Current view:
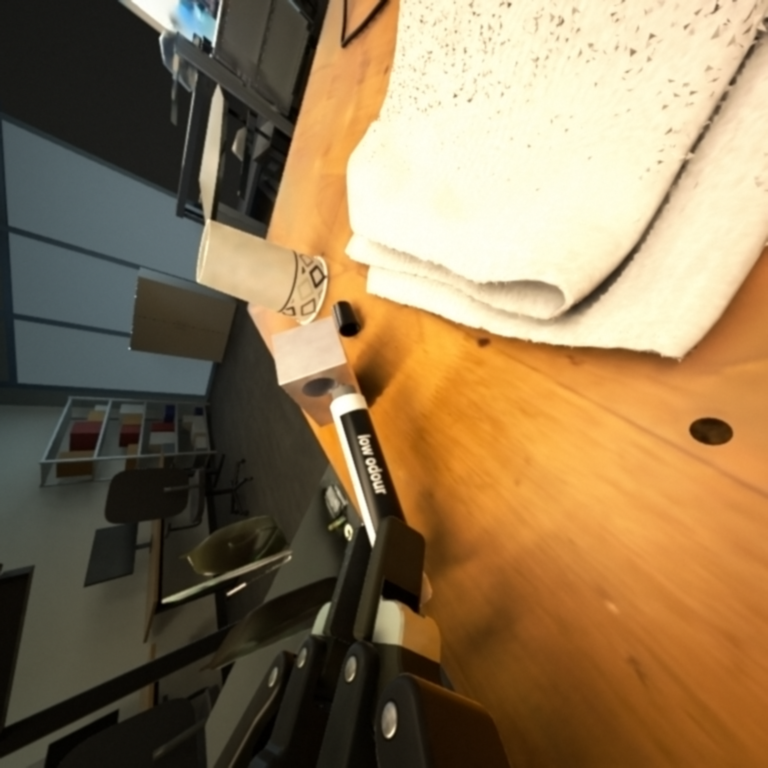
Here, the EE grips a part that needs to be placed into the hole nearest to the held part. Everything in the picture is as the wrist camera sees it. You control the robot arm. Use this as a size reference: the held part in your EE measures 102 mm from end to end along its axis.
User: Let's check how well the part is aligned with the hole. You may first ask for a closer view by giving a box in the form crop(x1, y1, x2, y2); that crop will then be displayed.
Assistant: crop(270, 350, 430, 510)
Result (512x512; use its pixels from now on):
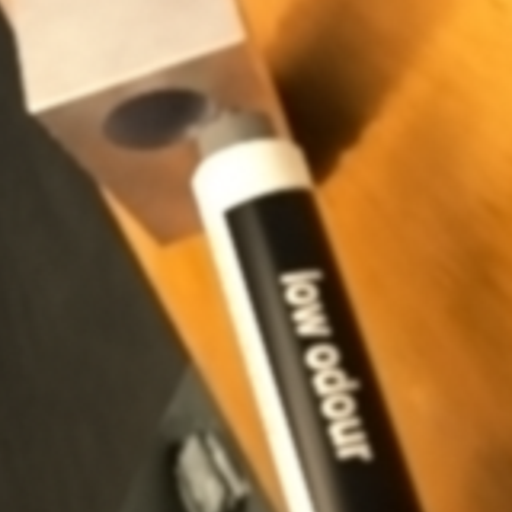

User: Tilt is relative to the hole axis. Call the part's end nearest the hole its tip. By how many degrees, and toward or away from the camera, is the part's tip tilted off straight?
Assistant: 6.8 degrees, toward the camera.

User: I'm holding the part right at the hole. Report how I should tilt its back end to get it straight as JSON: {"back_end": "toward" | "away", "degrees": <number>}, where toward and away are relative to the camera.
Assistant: {"back_end": "toward", "degrees": 6.8}

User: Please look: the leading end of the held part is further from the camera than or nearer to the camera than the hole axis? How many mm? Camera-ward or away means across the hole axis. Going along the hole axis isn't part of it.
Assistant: nearer, 2.2 mm

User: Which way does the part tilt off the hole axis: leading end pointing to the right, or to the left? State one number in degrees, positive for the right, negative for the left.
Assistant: -1.3

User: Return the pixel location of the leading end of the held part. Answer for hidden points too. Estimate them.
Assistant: (229, 108)

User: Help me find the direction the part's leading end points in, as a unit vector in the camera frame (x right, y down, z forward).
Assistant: [-0.34, -0.86, 0.37]

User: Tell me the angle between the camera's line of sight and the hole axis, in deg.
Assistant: 57.7°

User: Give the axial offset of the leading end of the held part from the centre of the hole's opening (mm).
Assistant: 2.6 mm

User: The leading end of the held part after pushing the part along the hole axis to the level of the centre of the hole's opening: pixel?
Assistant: (225, 96)
